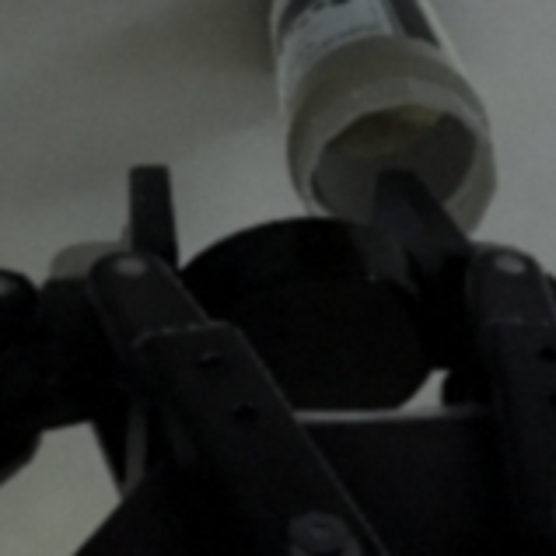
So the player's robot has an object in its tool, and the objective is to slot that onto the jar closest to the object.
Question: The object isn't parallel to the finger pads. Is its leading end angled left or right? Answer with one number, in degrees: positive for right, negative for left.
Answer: 0
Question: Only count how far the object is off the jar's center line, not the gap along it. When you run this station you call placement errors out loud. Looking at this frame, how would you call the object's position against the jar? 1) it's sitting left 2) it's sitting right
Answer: 1
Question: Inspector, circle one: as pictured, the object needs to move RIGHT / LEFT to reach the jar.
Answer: Right
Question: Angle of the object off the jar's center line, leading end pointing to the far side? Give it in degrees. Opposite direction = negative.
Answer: -10
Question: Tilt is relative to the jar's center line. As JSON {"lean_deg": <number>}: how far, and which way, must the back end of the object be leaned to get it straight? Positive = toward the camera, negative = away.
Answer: {"lean_deg": 10}
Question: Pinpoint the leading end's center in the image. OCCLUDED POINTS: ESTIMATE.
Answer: [293, 315]
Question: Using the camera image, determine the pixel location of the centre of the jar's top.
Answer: [400, 187]
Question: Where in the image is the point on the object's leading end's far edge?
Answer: [311, 391]
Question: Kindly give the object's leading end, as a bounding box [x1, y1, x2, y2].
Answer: [158, 215, 426, 395]
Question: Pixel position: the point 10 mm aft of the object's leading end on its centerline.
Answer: [301, 362]
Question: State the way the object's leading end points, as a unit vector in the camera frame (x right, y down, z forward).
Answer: [0.01, -0.63, 0.78]
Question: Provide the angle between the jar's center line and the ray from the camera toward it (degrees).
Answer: 34
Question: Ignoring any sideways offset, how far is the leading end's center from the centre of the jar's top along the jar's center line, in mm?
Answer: 31.6 mm
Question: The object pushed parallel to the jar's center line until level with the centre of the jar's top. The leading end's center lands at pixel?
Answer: [284, 207]
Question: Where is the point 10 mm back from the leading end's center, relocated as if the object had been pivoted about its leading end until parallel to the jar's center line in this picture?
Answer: [296, 356]
